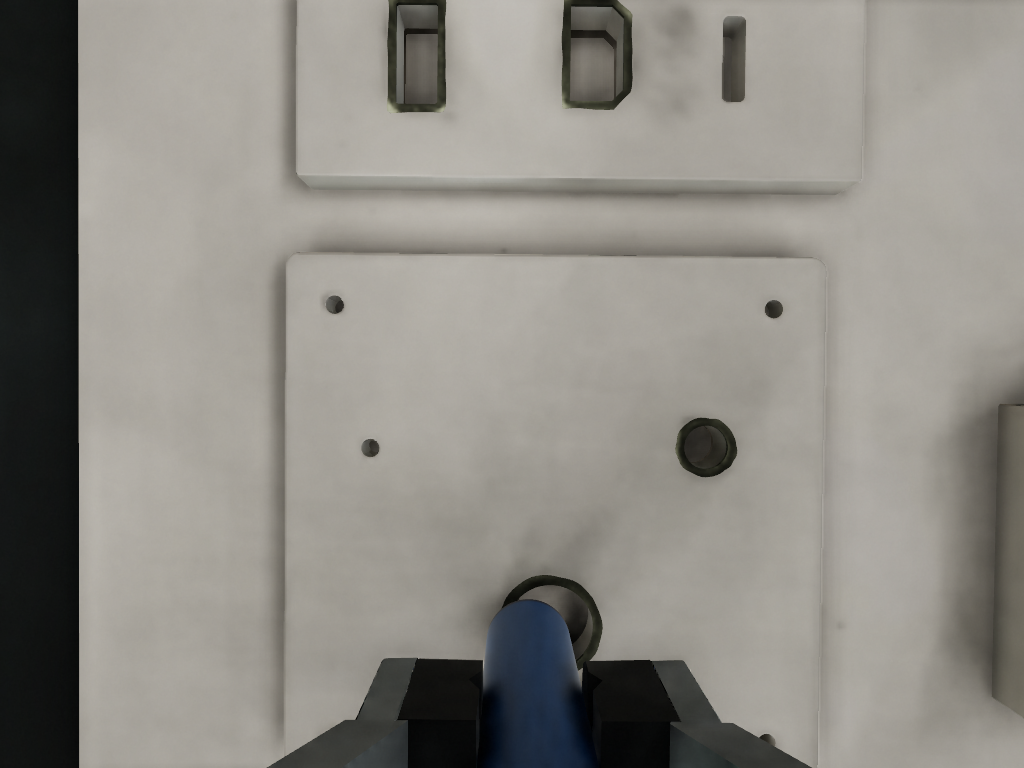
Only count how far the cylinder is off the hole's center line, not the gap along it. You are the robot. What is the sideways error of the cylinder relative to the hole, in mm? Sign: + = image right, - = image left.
-4.6 mm
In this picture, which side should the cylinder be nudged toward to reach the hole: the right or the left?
It should be nudged toward the right.
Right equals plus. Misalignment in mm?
-4.6 mm
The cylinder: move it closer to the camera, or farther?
Farther
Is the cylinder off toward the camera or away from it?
toward
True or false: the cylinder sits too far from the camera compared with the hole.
False
